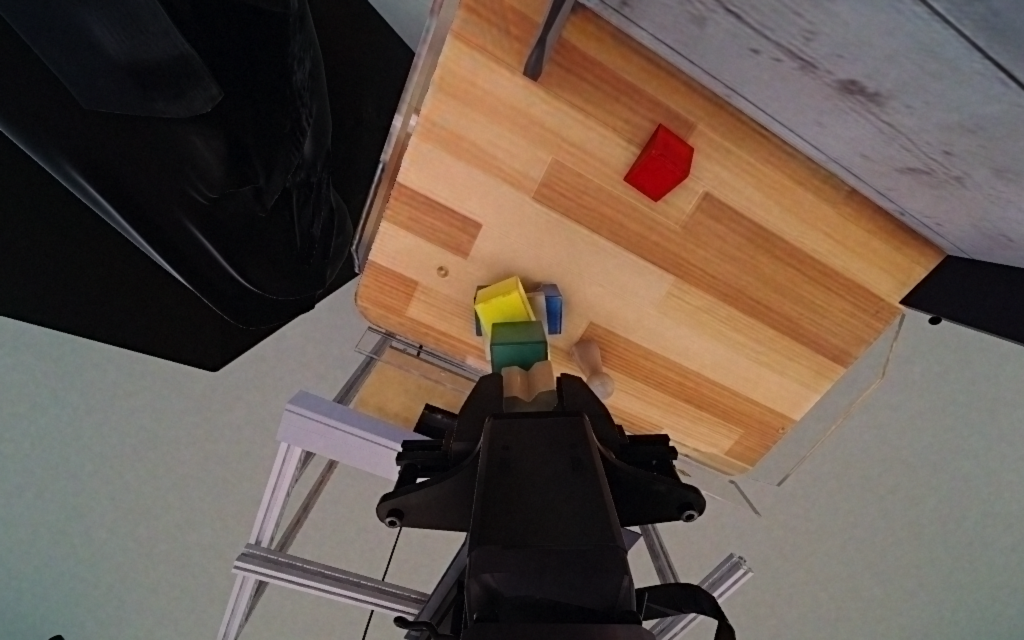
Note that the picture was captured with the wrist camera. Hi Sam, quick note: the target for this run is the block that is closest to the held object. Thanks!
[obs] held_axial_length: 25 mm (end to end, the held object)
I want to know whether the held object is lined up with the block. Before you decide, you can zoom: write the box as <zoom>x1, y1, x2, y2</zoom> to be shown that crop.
<zoom>480, 320, 630, 470</zoom>
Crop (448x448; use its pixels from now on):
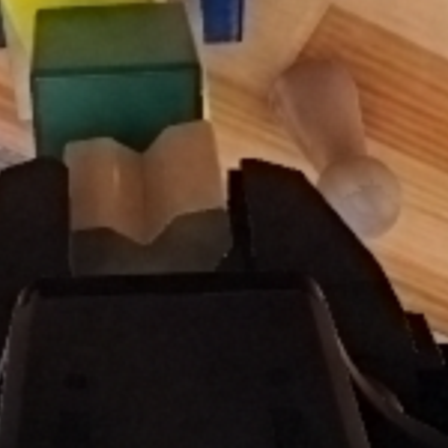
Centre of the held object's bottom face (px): [150, 192]
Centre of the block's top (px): [119, 144]
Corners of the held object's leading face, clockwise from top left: [63, 142], [211, 117], [233, 240], [92, 262]
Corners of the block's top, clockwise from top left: [28, 73], [203, 64], [205, 210], [39, 218]
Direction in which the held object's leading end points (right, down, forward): [0.01, -0.40, 0.92]
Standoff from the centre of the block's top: 8.1 mm
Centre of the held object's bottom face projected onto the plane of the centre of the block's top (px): [147, 167]
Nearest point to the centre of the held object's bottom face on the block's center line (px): [121, 168]
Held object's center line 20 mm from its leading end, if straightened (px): [159, 265]
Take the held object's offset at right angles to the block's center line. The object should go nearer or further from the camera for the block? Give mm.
Nearer, 5.2 mm.
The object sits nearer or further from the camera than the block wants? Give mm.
Further, 5.2 mm.
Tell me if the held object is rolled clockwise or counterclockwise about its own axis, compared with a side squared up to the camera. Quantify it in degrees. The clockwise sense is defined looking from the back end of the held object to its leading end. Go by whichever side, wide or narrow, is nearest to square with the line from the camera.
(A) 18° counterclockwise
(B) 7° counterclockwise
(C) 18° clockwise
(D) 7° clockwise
B
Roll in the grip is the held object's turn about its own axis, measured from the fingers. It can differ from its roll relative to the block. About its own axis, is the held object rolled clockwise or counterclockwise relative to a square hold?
Counterclockwise
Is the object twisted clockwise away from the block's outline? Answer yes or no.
No
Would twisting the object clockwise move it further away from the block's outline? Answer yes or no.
No
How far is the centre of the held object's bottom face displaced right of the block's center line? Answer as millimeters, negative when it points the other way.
4.5
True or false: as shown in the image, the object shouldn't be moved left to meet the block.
False
